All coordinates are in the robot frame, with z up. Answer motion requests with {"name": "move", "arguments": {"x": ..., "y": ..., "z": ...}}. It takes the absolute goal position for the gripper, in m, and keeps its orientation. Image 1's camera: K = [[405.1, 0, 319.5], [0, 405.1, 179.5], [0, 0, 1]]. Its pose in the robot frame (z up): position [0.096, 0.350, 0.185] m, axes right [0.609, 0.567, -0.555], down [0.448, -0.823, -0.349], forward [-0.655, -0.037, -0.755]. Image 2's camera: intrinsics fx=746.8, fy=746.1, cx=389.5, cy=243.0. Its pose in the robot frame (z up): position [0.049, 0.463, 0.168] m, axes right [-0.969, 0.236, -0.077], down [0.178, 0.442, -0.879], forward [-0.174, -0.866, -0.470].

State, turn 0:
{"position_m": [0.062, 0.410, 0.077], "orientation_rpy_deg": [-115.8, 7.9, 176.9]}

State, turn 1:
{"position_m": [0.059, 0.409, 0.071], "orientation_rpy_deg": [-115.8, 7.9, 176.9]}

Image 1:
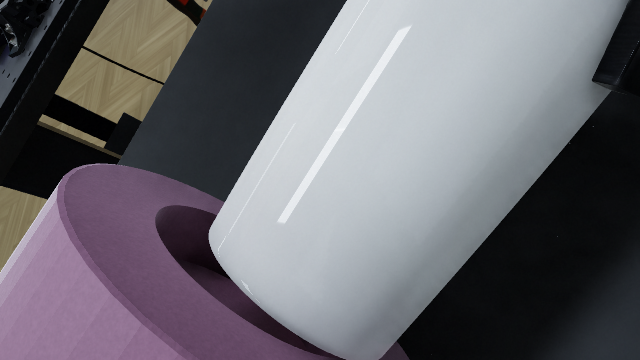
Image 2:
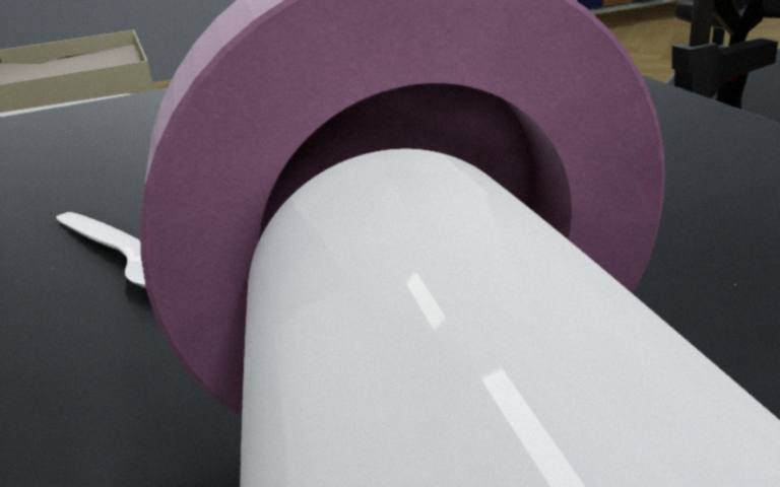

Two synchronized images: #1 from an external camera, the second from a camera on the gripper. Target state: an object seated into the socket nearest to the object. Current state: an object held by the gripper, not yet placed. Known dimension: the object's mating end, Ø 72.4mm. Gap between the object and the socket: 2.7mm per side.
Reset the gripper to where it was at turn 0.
{"name": "move", "arguments": {"x": 0.062, "y": 0.410, "z": 0.077}}

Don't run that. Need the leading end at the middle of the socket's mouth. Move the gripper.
{"name": "move", "arguments": {"x": 0.050, "y": 0.407, "z": 0.079}}

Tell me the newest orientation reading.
[-115.8, 7.9, 176.9]

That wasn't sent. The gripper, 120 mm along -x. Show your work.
Now at [0.059, 0.409, 0.071]
Move by [-0.120, 0.000, 0.000]
x: 0.059 - 0.120 = -0.061
y: 0.409 + 0.000 = 0.409
z: 0.071 + 0.000 = 0.071
Final answer: {"name": "move", "arguments": {"x": -0.061, "y": 0.409, "z": 0.071}}
